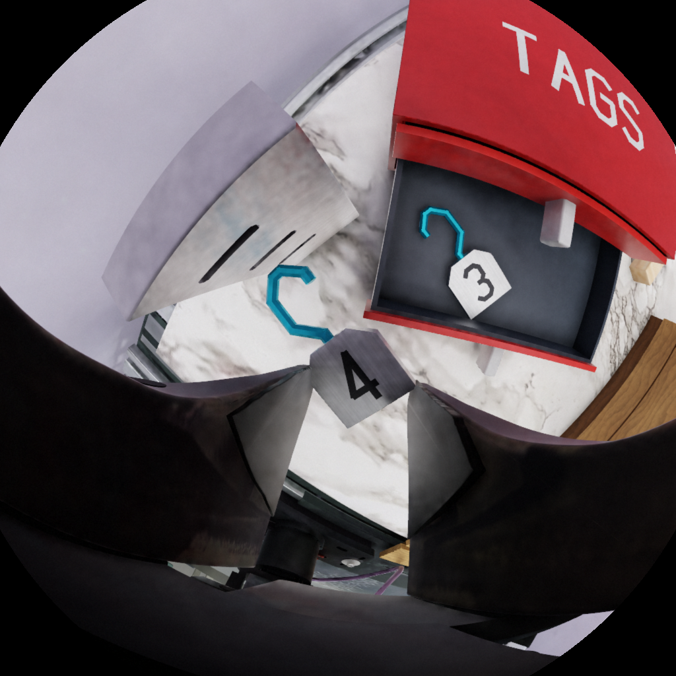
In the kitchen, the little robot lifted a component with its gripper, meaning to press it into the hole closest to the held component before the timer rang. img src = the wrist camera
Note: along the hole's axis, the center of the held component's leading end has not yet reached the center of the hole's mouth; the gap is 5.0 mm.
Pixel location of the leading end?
[274, 269]
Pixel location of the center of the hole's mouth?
[272, 250]
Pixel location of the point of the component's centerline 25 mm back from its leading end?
[312, 318]
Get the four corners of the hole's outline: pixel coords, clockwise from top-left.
[247, 271], [293, 229], [297, 230], [253, 269]
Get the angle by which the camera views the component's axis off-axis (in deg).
73
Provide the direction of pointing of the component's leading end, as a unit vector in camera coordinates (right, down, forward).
[-0.62, -0.79, -0.05]
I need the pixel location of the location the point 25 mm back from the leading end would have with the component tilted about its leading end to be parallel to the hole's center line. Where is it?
[312, 318]
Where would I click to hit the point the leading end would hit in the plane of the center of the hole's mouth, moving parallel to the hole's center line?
[266, 259]
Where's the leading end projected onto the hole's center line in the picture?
[280, 261]
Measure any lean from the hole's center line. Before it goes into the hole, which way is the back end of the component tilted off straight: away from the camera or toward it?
The back end is tilted 8° toward the camera.
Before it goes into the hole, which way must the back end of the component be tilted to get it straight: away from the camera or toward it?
The back end must be tilted 8° away from the camera.
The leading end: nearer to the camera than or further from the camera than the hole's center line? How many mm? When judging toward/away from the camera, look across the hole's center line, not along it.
6.8 mm further
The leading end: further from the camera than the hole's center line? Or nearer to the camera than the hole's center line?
further
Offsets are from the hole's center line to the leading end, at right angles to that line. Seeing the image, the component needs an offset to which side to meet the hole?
The right
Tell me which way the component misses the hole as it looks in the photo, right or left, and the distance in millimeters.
Left, 3.8 millimeters
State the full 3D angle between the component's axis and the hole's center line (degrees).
8
